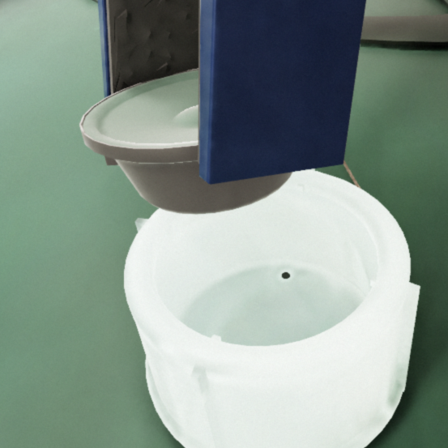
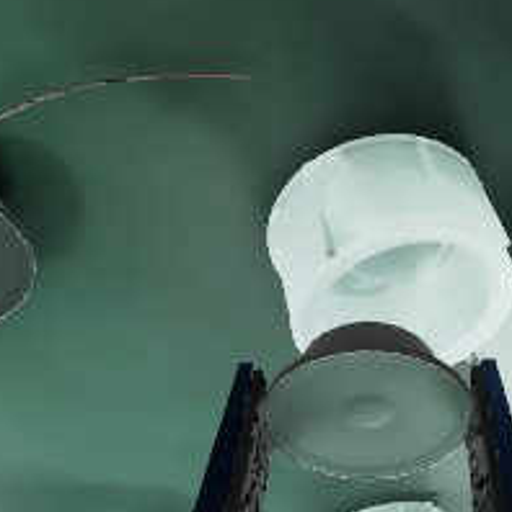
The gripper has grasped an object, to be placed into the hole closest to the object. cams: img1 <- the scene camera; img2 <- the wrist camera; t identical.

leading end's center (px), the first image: (218, 181)
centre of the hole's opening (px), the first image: (263, 249)
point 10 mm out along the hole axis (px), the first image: (260, 216)
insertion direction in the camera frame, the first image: [0.10, 0.77, 0.63]
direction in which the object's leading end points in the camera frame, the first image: [0.14, 0.88, 0.45]
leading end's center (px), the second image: (367, 362)
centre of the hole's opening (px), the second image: (407, 313)
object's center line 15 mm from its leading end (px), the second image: (368, 407)
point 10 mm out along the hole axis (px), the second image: (416, 340)
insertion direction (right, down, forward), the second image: [-0.16, -0.70, 0.69]
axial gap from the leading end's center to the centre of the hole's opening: 12.0 mm
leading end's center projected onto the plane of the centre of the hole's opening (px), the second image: (358, 328)
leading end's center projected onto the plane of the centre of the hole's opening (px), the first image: (224, 221)
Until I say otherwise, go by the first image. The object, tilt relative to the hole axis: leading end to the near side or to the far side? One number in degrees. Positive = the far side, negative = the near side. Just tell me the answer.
-12
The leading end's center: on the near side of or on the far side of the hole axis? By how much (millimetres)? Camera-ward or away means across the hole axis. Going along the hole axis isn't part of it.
far side, 11.2 mm
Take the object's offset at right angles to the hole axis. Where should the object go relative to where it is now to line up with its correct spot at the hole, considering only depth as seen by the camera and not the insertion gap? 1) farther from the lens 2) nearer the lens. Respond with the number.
2
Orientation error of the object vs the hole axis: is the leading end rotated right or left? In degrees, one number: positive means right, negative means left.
2
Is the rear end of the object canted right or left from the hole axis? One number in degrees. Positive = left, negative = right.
2
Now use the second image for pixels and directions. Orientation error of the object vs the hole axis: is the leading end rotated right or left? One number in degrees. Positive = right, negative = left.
11
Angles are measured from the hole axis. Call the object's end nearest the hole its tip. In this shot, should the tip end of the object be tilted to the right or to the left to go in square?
It should be tilted to the left.
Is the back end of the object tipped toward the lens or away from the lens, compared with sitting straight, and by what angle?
Toward the lens, 6°
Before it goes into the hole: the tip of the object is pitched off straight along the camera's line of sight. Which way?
Away from the lens
